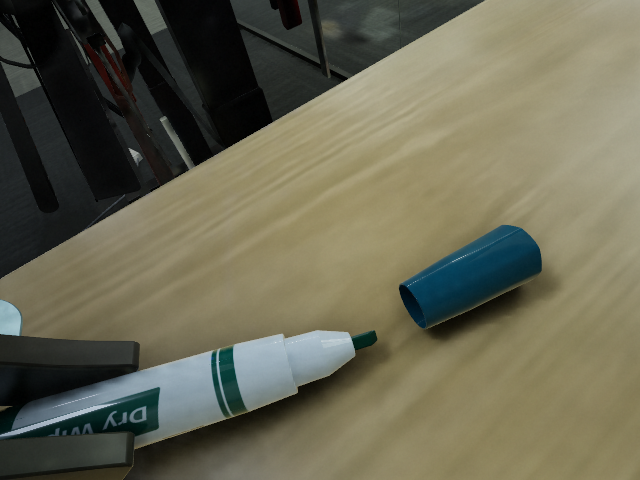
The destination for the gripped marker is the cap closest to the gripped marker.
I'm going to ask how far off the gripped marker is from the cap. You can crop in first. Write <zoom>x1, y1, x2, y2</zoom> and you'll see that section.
<zoom>230, 220, 450, 440</zoom>
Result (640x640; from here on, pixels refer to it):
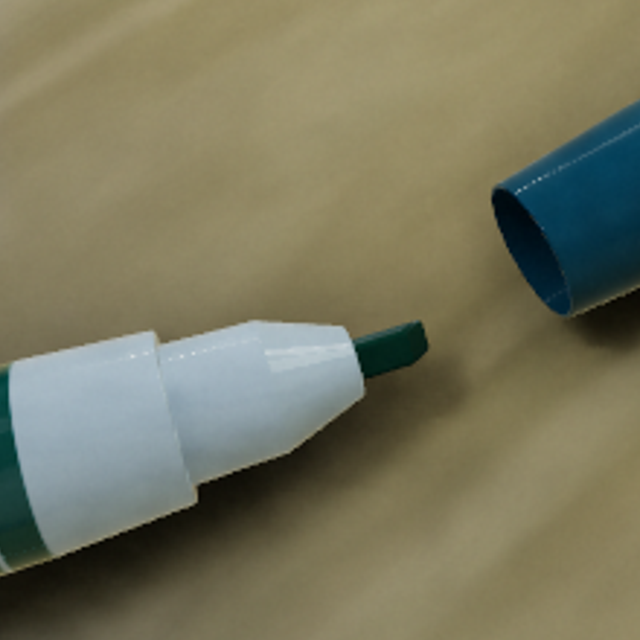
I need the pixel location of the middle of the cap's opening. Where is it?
(530, 251)
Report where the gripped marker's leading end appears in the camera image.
(428, 336)
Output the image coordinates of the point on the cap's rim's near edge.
(547, 241)
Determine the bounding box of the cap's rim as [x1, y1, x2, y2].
[493, 188, 570, 314]
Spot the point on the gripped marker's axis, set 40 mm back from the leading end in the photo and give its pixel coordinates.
(9, 462)
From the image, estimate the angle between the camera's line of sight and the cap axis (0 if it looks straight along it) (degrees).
75 degrees
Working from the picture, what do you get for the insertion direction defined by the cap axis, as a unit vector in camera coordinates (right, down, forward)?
[0.90, -0.42, 0.14]
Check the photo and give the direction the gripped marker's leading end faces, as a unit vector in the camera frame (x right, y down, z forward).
[0.96, -0.26, 0.10]
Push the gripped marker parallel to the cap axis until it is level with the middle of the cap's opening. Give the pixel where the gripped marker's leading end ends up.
(537, 279)
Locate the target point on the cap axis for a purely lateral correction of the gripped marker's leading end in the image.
(419, 308)
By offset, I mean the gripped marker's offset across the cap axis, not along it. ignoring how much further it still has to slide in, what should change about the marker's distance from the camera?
make it closer
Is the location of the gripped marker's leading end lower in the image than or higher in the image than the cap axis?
lower
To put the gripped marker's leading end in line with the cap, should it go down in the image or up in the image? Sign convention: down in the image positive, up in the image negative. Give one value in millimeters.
-3
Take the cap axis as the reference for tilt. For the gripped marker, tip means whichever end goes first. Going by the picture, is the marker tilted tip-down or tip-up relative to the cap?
tip-down
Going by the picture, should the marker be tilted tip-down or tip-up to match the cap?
tip-up
